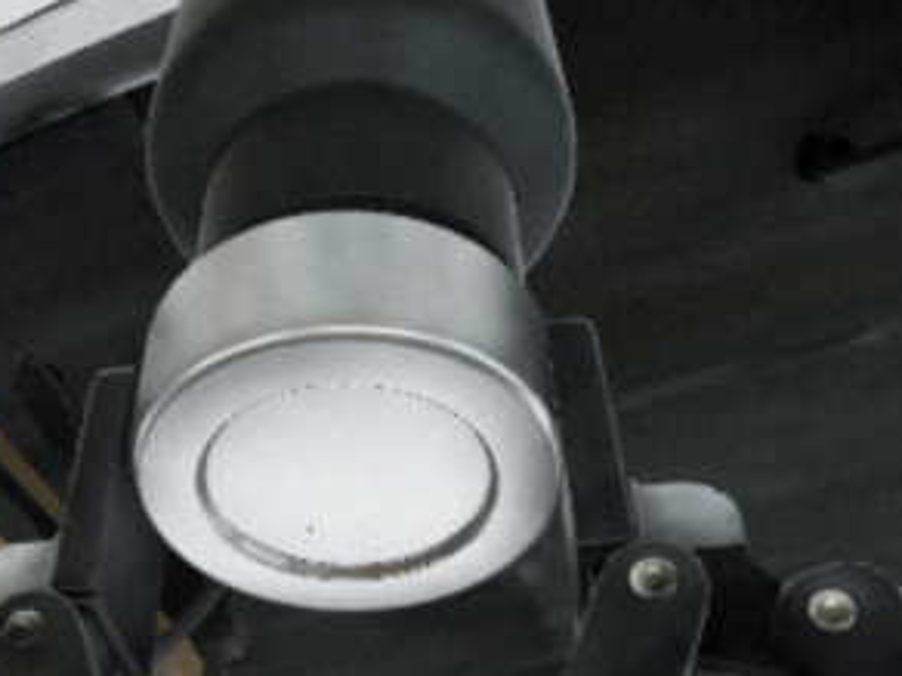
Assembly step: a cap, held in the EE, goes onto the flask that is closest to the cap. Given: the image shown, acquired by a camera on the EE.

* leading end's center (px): (349, 370)
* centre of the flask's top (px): (358, 332)
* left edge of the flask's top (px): (184, 329)
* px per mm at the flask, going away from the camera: 5.3
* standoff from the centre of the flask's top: 0.0053 m
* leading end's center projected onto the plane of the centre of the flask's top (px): (350, 344)
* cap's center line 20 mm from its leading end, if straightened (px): (346, 479)
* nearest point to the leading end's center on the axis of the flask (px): (357, 358)
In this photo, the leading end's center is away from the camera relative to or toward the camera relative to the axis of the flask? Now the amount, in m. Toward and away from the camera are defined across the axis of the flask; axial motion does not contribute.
away, 0.0024 m
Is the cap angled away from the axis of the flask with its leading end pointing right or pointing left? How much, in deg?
0°
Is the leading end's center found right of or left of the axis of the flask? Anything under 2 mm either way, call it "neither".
neither
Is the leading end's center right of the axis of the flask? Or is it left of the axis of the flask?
left
